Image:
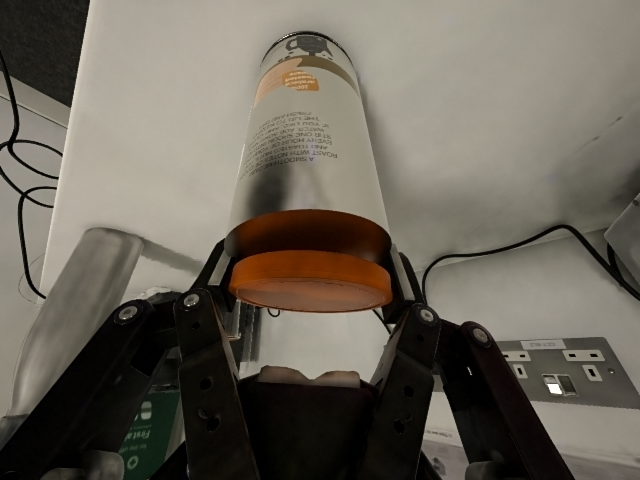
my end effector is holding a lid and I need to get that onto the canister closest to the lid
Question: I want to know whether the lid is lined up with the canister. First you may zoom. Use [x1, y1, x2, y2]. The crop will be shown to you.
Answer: [210, 120, 570, 480]
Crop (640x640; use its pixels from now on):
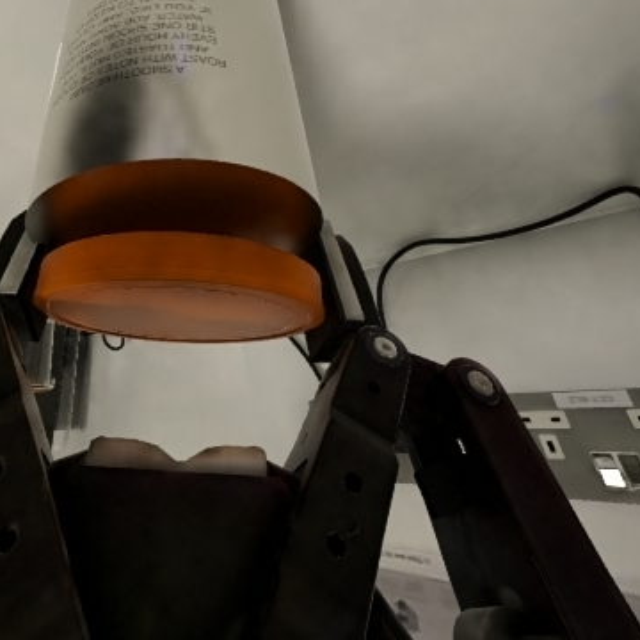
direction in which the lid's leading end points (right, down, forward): [0.04, -0.89, 0.46]

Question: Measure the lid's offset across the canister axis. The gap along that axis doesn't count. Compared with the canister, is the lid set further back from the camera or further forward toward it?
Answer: Further back

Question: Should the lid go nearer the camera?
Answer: Yes
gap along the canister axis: 7.0 mm
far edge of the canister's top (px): (178, 284)
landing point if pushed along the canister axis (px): (180, 263)
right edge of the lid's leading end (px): (313, 293)
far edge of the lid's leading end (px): (181, 315)
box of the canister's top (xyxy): [25, 158, 323, 284]

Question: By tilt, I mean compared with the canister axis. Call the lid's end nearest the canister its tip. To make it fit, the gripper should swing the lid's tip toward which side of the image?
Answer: Left

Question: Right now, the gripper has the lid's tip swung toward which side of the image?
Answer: Right
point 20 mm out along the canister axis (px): (177, 321)
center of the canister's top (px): (177, 242)
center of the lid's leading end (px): (181, 286)

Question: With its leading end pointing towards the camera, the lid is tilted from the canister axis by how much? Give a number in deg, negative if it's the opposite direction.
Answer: 0
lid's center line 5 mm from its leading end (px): (180, 304)
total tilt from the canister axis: 4°
